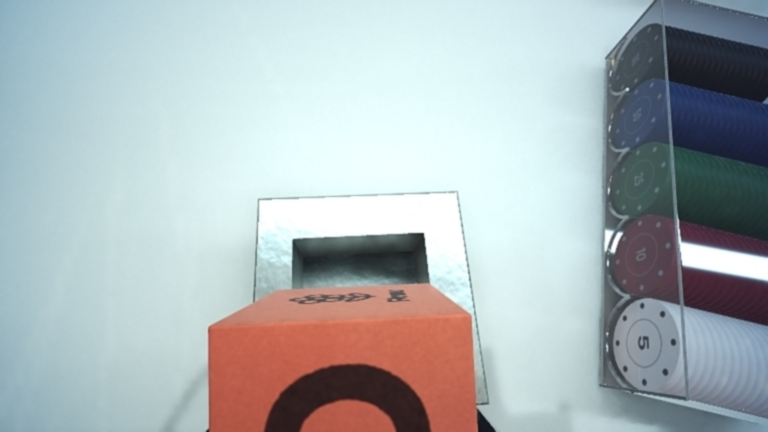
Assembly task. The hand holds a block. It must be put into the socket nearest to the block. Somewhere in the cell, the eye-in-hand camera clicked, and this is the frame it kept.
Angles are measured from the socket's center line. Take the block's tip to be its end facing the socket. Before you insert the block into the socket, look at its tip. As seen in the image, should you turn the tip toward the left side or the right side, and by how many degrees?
The left side, 2 degrees

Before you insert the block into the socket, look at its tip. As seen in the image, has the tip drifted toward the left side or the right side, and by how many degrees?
The right side, 2 degrees

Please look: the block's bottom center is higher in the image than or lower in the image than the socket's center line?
lower

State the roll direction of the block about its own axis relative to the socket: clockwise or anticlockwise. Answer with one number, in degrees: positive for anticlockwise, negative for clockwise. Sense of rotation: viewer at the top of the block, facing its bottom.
-1

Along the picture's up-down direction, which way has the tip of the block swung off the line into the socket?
Upward

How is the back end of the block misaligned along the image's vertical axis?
Tilted down
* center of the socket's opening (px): (362, 301)
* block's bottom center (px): (356, 363)
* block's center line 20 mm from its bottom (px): (353, 387)
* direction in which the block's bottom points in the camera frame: [-0.03, 0.07, 1.00]

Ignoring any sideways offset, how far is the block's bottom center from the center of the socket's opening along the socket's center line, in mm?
Hard to tell when looking along the axis: probably 7 to 22 mm. A look from the side would settle it.
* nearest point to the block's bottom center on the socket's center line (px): (363, 297)
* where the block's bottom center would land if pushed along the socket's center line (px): (356, 361)
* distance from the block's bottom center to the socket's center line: 21.1 mm
